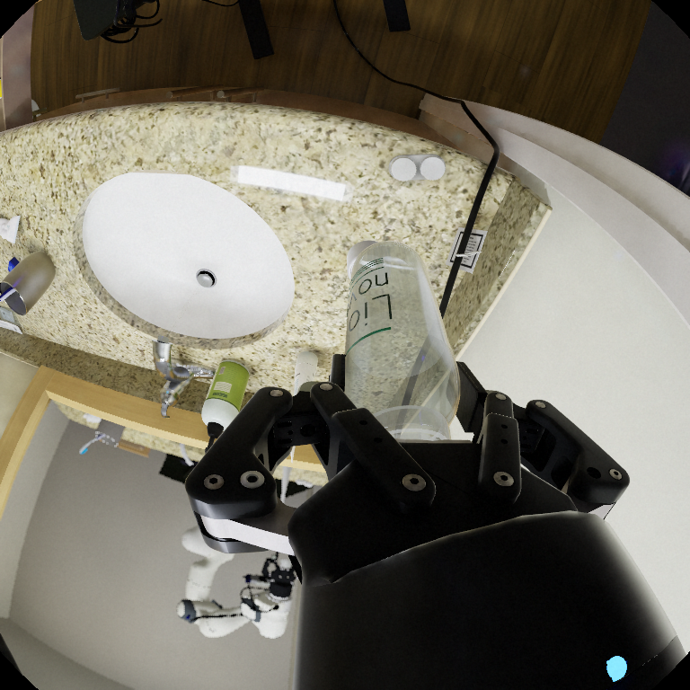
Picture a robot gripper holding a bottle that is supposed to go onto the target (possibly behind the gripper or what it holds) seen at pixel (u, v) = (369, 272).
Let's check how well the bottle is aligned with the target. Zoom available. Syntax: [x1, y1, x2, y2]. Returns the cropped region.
[240, 220, 470, 450]
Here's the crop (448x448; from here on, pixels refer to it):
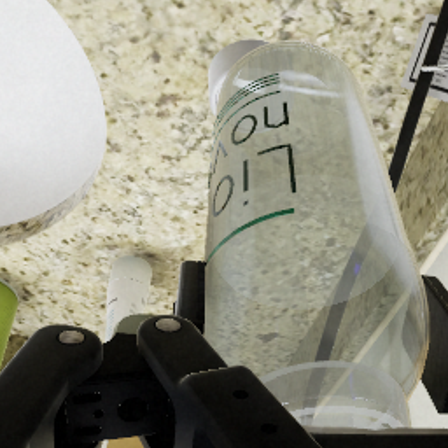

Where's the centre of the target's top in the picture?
(251, 102)

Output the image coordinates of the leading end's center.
(289, 101)

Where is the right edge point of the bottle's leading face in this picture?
(359, 98)

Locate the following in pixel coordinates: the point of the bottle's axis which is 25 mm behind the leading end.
(294, 138)

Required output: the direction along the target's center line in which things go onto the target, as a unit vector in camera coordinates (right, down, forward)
[0.05, -0.73, 0.69]

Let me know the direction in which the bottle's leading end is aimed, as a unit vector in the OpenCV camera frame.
[0.04, -0.71, 0.71]

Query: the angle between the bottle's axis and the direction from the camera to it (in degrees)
32.0°

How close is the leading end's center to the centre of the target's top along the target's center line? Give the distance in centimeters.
0.6 cm

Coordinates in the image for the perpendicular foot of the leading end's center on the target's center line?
(251, 110)

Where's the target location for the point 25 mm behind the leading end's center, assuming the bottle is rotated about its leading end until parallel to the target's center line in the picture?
(293, 140)

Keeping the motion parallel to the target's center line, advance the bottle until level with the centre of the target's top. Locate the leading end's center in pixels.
(289, 93)

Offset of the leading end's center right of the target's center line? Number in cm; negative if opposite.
1.5

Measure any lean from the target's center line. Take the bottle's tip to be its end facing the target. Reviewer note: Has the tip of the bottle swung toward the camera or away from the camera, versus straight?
The tip has swung 1.6° away from the camera.

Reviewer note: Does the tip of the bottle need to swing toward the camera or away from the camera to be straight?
The tip needs to swing 1.6° toward the camera.

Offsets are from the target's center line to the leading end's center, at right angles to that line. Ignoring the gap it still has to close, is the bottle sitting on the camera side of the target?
Yes

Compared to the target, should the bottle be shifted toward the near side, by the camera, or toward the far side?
Toward the far side, 3 mm.
